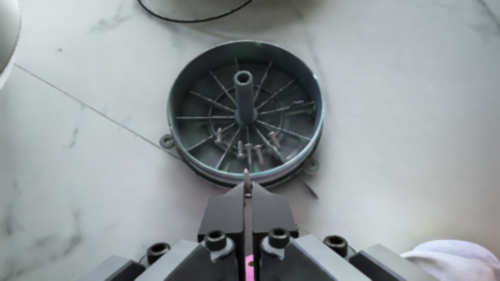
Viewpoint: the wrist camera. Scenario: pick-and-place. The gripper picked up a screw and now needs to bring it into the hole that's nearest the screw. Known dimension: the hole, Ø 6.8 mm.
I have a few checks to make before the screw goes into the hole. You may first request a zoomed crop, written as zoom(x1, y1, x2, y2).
zoom(170, 131, 320, 281)
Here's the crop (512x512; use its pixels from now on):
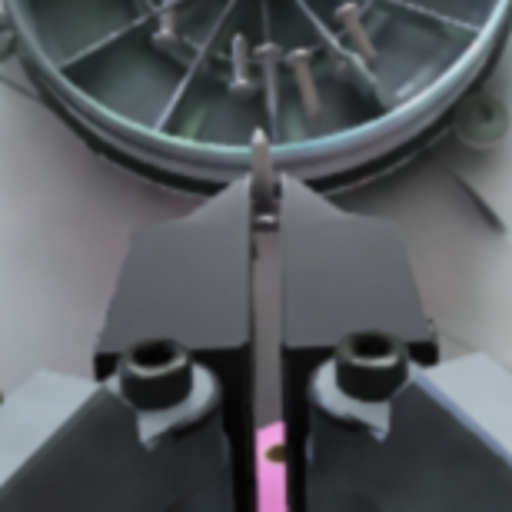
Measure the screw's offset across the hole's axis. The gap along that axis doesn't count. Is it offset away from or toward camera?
Toward
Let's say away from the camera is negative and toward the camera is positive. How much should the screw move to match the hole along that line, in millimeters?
-6.2 mm
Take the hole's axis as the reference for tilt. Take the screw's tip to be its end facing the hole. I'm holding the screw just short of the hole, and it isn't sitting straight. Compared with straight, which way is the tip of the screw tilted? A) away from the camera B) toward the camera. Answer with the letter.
B
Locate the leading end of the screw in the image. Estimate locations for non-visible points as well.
(267, 235)
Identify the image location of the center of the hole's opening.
(287, 452)
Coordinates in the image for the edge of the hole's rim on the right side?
(310, 450)
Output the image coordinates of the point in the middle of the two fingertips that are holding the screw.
(263, 182)
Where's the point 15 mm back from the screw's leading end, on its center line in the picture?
(258, 131)
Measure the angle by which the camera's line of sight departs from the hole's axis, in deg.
65.5°
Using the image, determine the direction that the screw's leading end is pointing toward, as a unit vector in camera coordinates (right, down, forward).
[0.09, 0.98, -0.19]
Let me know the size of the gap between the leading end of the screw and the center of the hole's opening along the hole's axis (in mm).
34.5 mm
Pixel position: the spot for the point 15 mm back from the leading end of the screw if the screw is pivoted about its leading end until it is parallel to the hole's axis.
(258, 131)
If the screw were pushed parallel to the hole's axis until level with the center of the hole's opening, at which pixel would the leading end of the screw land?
(287, 472)
